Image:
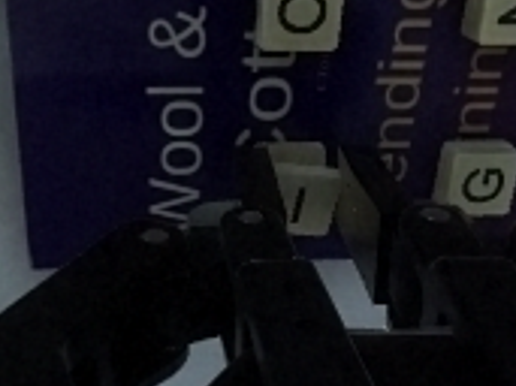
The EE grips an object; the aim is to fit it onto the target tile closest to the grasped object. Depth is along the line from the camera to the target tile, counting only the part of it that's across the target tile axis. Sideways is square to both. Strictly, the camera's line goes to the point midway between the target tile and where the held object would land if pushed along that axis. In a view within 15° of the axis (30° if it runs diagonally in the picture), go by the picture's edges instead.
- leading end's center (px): [295, 195]
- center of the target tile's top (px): [289, 181]
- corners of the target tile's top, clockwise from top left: [254, 149], [327, 146], [321, 211], [251, 215]
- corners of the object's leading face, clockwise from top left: [265, 160], [341, 168], [323, 227], [252, 221]
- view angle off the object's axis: 37°
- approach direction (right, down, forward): [-0.11, -0.42, 0.90]
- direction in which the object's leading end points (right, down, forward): [-0.02, -0.55, 0.83]
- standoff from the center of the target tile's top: 8.3 mm
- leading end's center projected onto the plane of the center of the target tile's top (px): [288, 181]
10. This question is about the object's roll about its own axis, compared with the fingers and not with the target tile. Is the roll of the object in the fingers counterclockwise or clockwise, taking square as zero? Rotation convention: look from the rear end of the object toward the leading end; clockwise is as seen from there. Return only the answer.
clockwise
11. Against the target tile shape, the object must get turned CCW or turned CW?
CCW
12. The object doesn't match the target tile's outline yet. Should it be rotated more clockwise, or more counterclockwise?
It should be rotated more counterclockwise.
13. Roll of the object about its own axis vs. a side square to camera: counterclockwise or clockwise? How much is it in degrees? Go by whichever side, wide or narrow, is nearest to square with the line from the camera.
clockwise, 22°
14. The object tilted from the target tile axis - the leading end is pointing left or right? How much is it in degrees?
right, 8°
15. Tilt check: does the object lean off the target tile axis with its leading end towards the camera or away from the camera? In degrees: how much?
towards, 5°
